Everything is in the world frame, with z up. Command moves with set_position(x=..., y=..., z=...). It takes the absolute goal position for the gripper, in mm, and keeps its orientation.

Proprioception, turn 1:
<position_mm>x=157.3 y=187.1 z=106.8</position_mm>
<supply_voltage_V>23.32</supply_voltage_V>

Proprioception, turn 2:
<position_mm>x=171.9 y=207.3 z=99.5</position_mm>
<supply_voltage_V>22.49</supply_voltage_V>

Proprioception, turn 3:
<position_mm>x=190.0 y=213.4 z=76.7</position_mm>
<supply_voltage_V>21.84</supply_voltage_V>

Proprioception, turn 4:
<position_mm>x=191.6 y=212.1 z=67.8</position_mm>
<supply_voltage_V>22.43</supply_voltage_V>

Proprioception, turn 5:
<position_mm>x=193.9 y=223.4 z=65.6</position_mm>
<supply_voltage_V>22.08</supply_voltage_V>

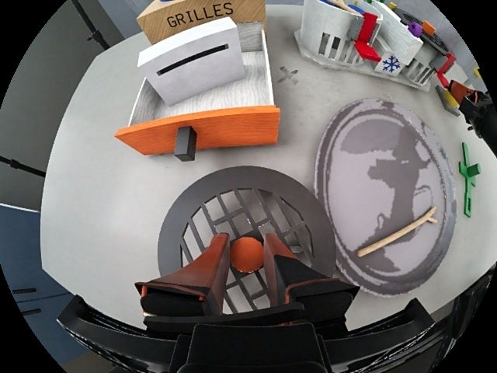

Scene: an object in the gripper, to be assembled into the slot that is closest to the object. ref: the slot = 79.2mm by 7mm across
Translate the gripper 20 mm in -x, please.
set_position(x=173.9, y=223.4, z=65.6)
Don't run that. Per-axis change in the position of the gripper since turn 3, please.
x=3.9 y=10.0 z=-11.1
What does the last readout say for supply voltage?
22.08 V
